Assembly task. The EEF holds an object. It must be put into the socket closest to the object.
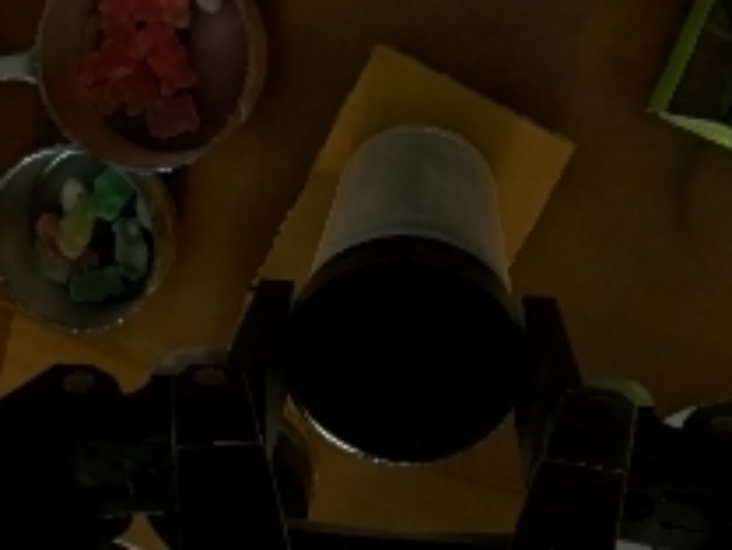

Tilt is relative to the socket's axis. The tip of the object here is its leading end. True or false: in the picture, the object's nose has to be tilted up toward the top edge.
False
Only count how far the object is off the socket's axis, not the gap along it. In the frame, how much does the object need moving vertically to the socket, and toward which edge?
2.4 mm, toward the bottom edge
